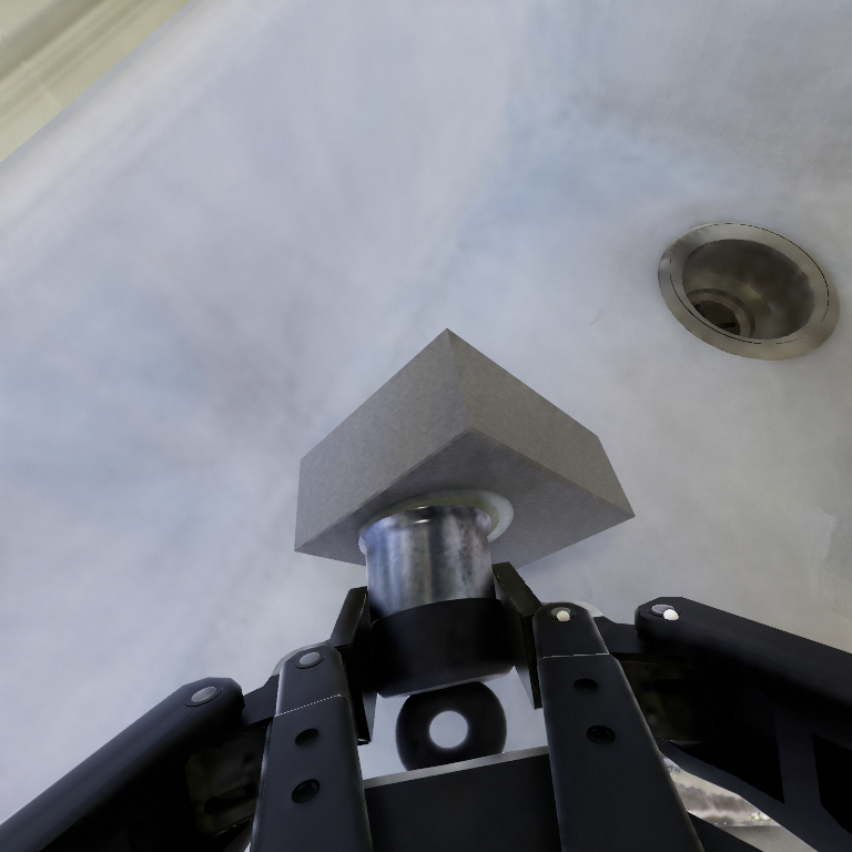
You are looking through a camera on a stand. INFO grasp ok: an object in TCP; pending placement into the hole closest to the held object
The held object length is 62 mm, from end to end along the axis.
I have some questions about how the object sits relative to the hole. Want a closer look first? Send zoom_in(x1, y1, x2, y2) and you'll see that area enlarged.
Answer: zoom_in(250, 452, 650, 852)
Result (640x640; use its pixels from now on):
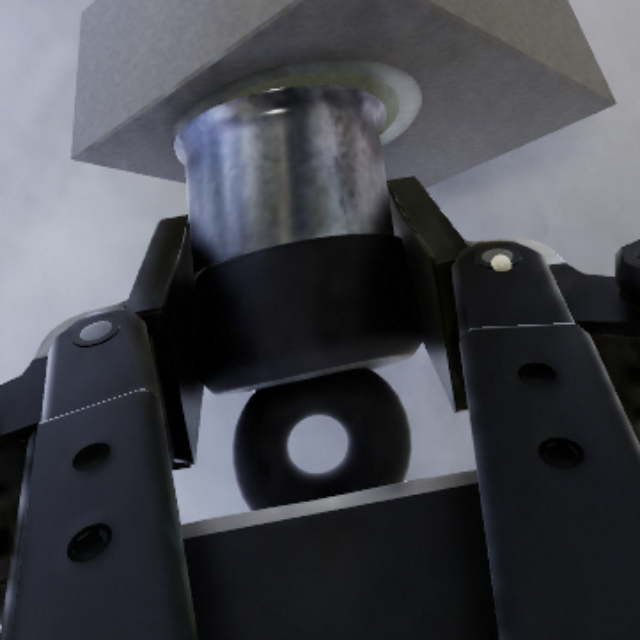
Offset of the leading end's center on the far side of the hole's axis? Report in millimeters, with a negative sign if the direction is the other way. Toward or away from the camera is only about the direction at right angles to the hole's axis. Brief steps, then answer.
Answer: Leading end at (280, 132), hole at (297, 126)
Gap along the axis ≈ 3.5 mm
Pushed straight in, it lands at (278, 116)
Its miss has a component of 12.2 px nearer to the camera
Scale that way ≈ 2.15 px/mm
Offset = 12.2 / 2.15 = 5.7 mm
Answer: -5.7
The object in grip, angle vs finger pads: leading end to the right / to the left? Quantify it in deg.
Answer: 2 degrees right
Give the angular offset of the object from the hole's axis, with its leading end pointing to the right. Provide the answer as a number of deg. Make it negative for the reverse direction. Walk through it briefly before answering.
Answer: Leading end at (280, 132)
50 mm back along its center line: (320, 440)
If it were straight, that would be at (321, 439)
The difference has a component of 1.0 px to the left
At about 6.54 px/mm, that's 1.0 / 6.54 = 0.2 mm
Its back end leans asin(0.2 / 50) = 0° that way
Answer: 0
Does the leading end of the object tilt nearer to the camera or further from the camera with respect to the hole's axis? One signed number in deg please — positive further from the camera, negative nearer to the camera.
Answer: -3
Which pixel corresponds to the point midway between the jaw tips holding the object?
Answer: (295, 247)
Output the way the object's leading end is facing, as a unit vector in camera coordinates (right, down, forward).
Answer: [-0.12, -0.81, 0.58]
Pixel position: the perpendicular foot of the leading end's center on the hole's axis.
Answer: (299, 141)
